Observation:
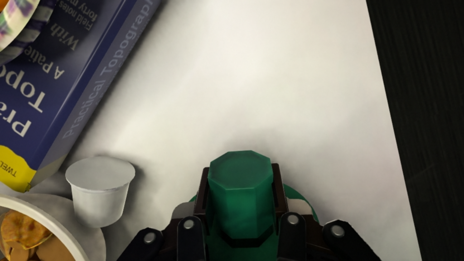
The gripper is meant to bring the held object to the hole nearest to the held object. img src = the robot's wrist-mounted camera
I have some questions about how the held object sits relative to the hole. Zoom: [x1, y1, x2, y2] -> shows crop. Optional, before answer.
[180, 121, 320, 261]
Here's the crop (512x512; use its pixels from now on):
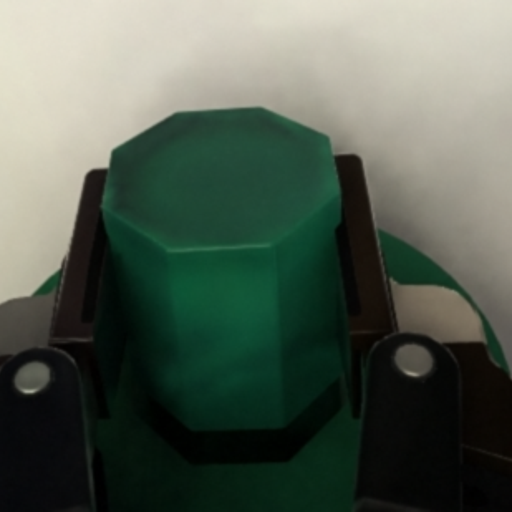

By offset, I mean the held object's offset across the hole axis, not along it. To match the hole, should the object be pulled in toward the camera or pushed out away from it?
Pulled in

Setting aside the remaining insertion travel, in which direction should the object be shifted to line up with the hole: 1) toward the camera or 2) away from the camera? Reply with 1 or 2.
1

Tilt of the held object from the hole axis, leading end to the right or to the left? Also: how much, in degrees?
0°

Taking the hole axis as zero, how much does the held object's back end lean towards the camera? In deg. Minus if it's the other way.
-1

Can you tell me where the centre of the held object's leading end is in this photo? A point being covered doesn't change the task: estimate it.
[235, 344]

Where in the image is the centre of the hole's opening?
[236, 368]

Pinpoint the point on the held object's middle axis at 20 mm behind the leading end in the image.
[226, 259]

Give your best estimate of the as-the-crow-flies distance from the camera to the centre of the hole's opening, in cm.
17.0 cm

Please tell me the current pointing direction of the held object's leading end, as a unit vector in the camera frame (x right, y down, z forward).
[0.10, 0.89, 0.45]

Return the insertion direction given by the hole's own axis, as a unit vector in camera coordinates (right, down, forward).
[0.10, 0.88, 0.46]

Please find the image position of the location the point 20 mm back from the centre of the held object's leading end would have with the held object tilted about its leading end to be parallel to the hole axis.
[226, 260]

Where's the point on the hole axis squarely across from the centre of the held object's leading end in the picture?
[235, 357]

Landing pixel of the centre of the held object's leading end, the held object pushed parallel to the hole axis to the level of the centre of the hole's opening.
[237, 355]
